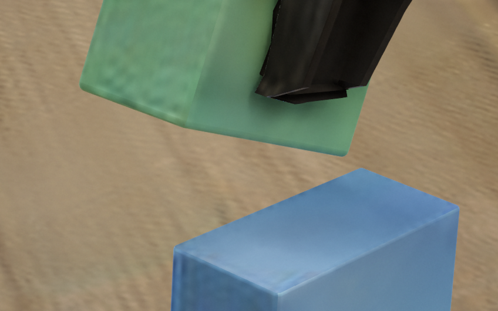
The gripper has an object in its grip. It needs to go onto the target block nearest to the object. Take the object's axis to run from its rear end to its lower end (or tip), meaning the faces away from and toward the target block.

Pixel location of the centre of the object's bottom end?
[215, 124]

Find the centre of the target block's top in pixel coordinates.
[319, 225]

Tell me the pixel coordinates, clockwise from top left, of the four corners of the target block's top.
[168, 246], [356, 163], [464, 205], [279, 293]

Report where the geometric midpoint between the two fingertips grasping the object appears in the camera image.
[233, 83]

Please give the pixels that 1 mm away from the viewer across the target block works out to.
2.1

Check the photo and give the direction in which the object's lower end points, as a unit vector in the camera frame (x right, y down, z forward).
[-0.29, 0.95, 0.10]

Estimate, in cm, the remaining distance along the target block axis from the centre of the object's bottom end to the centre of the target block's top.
1.61 cm

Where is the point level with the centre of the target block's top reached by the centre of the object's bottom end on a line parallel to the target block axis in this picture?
[211, 197]

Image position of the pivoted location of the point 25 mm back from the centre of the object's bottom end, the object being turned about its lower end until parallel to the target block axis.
[221, 8]

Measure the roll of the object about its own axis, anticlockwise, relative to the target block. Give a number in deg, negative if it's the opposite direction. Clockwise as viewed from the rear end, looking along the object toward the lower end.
1

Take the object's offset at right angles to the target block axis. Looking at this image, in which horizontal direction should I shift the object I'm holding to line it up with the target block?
To the right.

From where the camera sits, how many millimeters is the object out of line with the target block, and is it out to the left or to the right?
22.2 mm, to the left

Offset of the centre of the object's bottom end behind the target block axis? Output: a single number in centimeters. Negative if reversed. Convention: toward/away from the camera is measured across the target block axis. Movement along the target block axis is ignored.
1.04

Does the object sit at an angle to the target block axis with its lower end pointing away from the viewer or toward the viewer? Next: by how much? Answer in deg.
toward, 19°

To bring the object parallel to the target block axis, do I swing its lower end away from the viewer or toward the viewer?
away

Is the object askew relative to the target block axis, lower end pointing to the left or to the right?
left
